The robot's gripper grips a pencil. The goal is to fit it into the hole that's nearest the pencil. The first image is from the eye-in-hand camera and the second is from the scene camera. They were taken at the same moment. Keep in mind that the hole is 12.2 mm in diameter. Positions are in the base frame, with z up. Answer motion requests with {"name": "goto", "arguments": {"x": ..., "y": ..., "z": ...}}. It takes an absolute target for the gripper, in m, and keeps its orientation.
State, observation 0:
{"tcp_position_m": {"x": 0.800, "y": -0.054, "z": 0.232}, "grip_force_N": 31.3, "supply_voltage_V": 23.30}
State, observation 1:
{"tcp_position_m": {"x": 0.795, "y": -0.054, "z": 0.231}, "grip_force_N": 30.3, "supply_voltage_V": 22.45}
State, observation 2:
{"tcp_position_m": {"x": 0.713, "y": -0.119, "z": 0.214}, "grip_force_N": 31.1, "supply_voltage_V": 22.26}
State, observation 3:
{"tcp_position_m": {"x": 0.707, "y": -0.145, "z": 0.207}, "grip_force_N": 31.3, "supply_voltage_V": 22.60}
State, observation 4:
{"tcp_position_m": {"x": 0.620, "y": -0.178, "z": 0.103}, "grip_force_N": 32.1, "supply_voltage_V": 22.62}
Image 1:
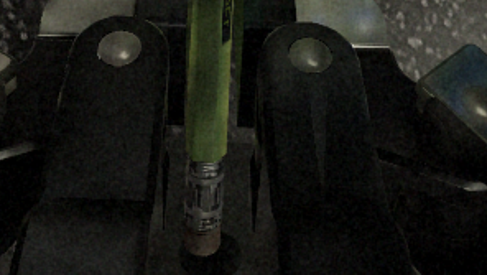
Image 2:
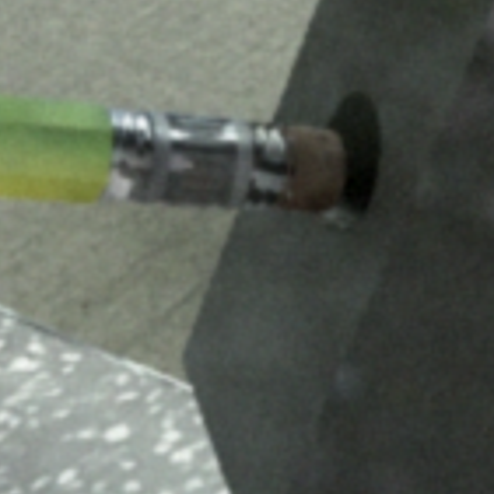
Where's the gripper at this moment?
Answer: {"x": 0.620, "y": -0.178, "z": 0.103}
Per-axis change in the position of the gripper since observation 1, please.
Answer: {"x": -0.175, "y": -0.124, "z": -0.128}
